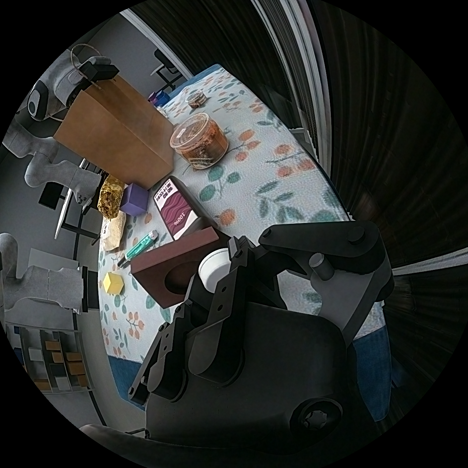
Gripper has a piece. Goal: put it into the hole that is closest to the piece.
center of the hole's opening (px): (189, 279)
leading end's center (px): (221, 266)
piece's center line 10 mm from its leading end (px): (225, 275)
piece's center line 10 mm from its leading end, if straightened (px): (226, 275)
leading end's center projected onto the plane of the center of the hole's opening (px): (217, 259)
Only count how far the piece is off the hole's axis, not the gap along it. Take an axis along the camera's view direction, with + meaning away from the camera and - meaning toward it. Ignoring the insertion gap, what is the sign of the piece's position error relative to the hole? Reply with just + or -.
-
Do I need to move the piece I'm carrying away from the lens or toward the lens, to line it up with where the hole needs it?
I need to move it away from the lens.
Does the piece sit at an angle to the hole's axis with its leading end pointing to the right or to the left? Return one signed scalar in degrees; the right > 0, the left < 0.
2
